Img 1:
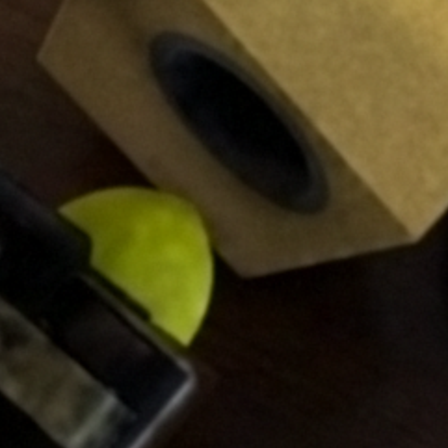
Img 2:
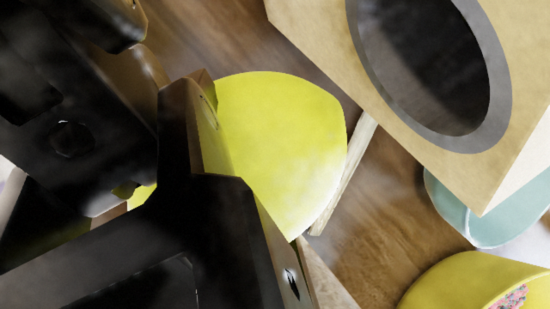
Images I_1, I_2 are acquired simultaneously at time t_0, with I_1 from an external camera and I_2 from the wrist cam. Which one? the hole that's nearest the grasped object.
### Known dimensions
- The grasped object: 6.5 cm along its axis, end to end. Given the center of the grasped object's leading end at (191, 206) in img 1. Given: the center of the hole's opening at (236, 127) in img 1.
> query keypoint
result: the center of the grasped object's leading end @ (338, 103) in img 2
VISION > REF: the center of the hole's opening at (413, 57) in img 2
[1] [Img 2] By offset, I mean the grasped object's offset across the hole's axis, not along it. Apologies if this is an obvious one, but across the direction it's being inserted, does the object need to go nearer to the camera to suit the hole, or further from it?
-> nearer

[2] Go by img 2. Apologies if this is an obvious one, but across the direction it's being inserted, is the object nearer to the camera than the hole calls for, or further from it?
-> further

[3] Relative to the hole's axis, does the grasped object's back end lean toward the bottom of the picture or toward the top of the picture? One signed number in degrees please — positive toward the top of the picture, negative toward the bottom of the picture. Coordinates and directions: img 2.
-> 0

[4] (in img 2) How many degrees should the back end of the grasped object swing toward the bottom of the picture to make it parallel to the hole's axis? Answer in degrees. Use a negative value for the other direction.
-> 0

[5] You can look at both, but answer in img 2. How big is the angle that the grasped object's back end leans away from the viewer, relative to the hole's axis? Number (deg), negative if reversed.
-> 1
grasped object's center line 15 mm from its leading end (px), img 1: (150, 248)
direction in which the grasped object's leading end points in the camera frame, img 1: [0.66, -0.71, 0.26]
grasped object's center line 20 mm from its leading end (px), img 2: (278, 142)
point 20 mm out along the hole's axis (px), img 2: (351, 97)
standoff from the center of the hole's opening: 20.8 mm
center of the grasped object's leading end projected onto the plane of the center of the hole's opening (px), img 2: (398, 64)
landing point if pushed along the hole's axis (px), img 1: (248, 150)

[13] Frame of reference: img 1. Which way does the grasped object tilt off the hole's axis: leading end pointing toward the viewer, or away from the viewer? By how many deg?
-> 1 degree toward

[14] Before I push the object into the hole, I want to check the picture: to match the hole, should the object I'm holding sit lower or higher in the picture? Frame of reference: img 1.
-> higher

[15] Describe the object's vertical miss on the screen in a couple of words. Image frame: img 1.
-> Too far down
